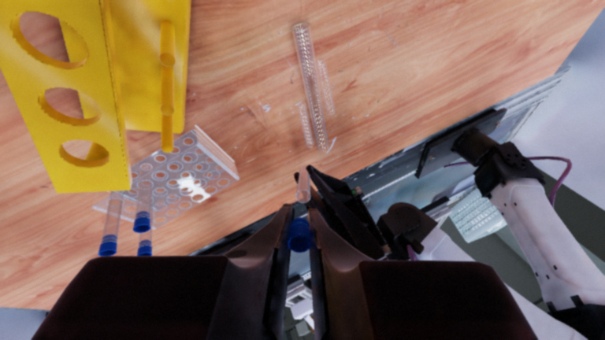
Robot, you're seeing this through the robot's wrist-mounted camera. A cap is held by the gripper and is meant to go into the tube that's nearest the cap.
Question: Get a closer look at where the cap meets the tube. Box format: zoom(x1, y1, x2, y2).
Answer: zoom(230, 150, 350, 270)
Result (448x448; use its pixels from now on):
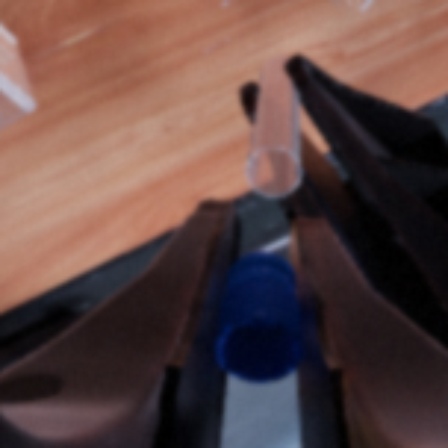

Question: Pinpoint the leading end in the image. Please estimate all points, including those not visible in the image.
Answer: (261, 272)

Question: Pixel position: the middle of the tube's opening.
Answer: (273, 171)

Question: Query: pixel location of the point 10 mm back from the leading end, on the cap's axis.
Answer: (260, 317)

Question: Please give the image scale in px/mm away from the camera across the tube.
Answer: 4.2

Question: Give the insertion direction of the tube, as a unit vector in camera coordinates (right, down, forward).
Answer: [0.03, -0.30, 0.95]

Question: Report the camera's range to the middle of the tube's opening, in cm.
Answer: 17.8 cm

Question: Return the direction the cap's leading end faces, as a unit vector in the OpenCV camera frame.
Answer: [0.02, -0.46, 0.89]

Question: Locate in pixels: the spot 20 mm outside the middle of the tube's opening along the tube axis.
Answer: (270, 214)

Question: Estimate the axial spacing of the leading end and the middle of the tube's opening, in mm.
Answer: 46.9

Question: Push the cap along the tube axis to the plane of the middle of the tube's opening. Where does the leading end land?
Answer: (270, 158)

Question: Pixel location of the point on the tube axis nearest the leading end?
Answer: (266, 290)

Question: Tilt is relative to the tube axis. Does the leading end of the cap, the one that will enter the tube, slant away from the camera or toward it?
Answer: toward

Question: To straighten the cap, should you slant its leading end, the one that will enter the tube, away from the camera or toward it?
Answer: away

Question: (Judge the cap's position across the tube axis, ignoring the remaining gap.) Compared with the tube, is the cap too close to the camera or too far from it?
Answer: Too close

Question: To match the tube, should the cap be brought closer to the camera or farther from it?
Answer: Farther
